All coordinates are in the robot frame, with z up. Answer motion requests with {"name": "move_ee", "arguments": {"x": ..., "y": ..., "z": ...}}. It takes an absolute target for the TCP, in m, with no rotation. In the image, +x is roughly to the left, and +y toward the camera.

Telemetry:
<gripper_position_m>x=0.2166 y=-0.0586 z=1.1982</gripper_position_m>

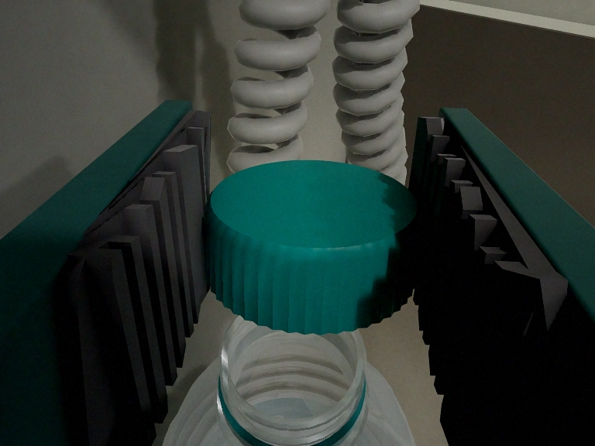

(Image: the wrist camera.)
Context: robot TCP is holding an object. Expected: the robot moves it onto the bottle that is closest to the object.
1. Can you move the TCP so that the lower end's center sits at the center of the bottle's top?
{"name": "move_ee", "arguments": {"x": 0.2189, "y": -0.0559, "z": 1.1745}}
